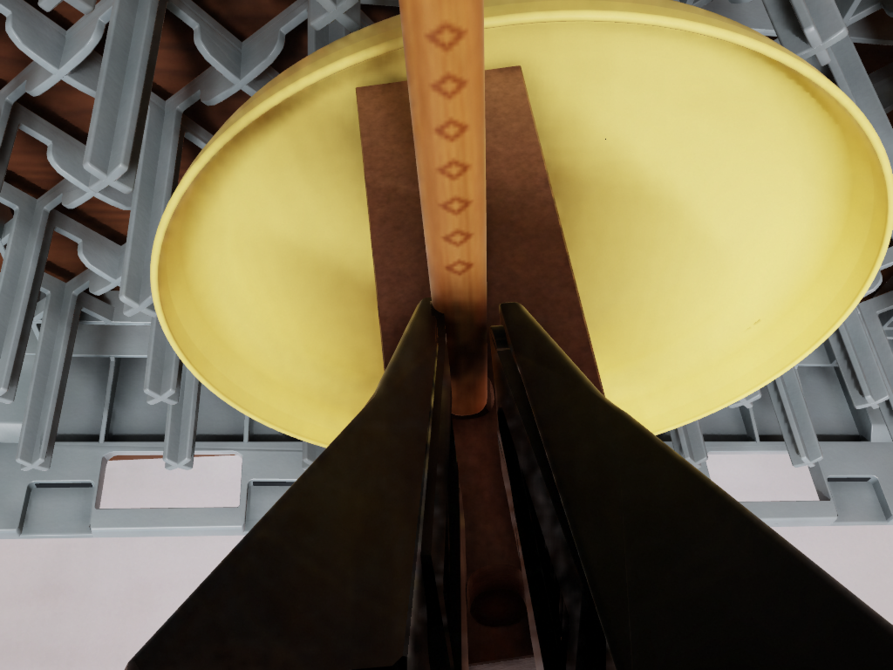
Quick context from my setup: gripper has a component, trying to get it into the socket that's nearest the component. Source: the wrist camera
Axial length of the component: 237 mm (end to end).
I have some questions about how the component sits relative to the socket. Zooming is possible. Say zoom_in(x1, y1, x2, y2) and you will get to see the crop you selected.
zoom_in(390, 320, 560, 490)
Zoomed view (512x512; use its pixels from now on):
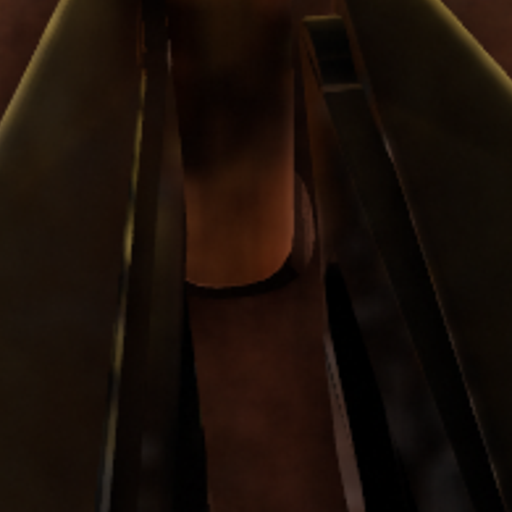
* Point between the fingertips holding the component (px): (218, 54)
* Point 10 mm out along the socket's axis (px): (222, 131)
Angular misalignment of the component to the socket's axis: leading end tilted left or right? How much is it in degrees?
Left, 0.9°
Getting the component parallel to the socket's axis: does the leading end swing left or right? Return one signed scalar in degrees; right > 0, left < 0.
+0.9
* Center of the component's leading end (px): (226, 237)
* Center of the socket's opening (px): (230, 224)
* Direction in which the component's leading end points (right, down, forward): [0.05, 0.54, 0.84]
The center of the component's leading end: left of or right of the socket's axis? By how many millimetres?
0 mm
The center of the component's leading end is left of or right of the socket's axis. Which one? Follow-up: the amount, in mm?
0 mm
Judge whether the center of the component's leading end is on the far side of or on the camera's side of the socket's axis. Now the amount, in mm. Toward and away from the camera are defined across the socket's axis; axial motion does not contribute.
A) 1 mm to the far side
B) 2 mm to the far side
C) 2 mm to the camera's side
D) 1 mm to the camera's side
C
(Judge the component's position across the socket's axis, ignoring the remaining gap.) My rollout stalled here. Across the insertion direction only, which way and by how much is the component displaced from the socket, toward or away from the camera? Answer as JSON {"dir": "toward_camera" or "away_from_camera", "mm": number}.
{"dir": "toward_camera", "mm": 2}
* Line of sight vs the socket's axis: 29.0°
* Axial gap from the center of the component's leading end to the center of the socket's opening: 3 mm
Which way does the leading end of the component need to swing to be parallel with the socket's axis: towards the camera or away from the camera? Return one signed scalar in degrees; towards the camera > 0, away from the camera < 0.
0.0
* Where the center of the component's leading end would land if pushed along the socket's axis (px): (229, 264)
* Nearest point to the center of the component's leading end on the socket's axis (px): (228, 196)
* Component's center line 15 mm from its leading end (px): (217, 89)
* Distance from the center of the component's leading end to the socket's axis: 2 mm
